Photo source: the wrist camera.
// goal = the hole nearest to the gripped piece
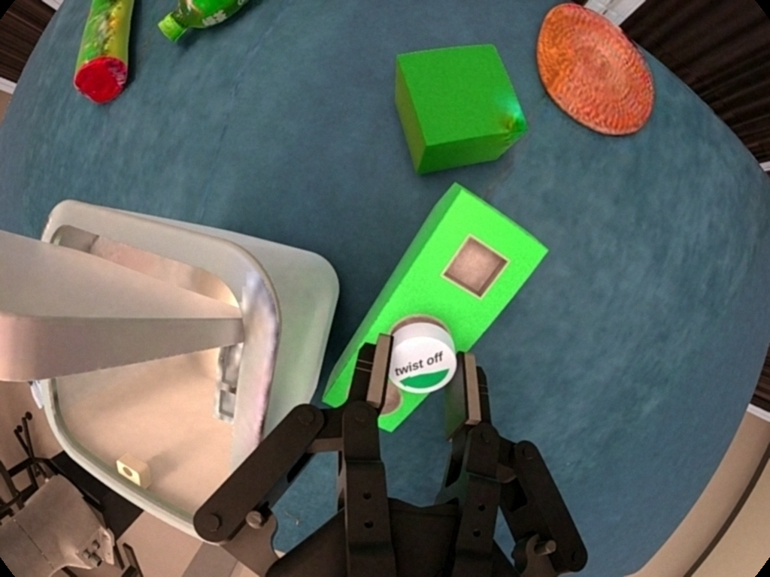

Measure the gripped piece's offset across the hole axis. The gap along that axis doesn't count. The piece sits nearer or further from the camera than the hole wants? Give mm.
Nearer, 13.1 mm.
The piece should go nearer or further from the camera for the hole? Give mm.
Further, 13.1 mm.
